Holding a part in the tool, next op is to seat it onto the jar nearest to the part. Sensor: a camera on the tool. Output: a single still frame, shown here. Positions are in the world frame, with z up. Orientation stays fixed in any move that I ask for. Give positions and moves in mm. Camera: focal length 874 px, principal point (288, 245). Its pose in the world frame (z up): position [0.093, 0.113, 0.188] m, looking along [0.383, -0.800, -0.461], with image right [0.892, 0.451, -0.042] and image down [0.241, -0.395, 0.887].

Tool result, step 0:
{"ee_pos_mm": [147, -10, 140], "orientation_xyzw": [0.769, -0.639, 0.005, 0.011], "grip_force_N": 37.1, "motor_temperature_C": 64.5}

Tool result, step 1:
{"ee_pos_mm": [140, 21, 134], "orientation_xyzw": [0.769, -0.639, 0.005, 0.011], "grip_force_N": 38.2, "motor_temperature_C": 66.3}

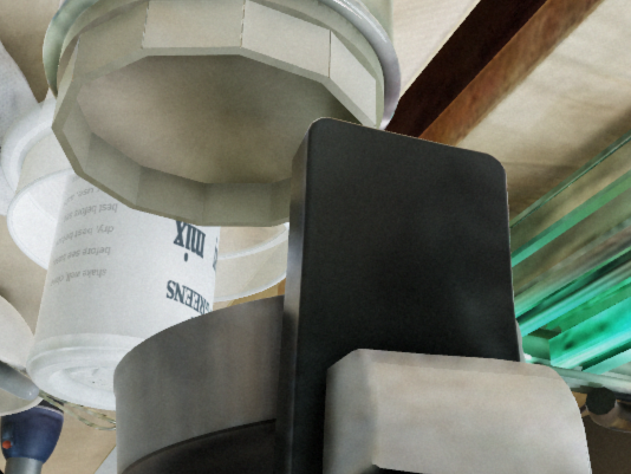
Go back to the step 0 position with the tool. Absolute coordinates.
[147, -10, 140]
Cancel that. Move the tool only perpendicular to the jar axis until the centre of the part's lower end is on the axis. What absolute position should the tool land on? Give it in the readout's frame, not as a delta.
[125, 18, 134]
